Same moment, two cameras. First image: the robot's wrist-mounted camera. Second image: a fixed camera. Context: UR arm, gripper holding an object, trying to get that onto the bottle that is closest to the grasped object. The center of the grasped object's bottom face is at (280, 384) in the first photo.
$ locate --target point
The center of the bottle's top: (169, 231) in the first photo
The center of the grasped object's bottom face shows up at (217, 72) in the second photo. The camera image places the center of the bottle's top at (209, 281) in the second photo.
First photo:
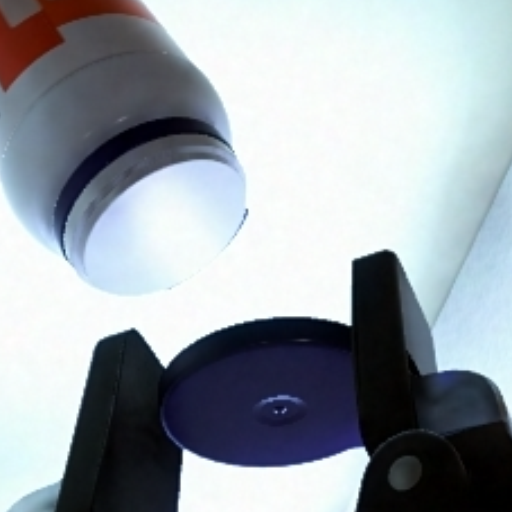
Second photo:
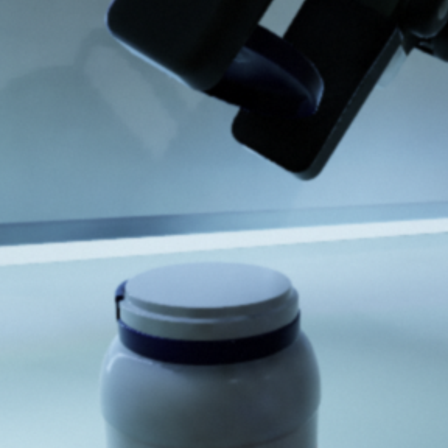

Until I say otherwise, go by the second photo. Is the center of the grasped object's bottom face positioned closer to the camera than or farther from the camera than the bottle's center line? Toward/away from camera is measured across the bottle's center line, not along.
closer

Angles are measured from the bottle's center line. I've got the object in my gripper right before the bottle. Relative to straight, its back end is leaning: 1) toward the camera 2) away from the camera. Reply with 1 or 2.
2

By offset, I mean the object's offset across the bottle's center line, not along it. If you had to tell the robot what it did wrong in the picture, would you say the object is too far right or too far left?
I'd say it's too far right.

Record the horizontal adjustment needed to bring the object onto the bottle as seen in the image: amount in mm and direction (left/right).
2.1 mm left
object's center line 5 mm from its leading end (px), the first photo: (283, 413)
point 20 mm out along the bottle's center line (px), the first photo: (217, 305)
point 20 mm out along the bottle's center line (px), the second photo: (208, 186)
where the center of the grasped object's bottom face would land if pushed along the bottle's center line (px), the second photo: (219, 286)
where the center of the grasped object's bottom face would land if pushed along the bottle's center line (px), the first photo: (169, 216)

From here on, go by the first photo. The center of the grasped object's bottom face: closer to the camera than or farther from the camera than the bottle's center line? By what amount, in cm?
closer, 0.40 cm

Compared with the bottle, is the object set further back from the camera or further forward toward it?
Further forward
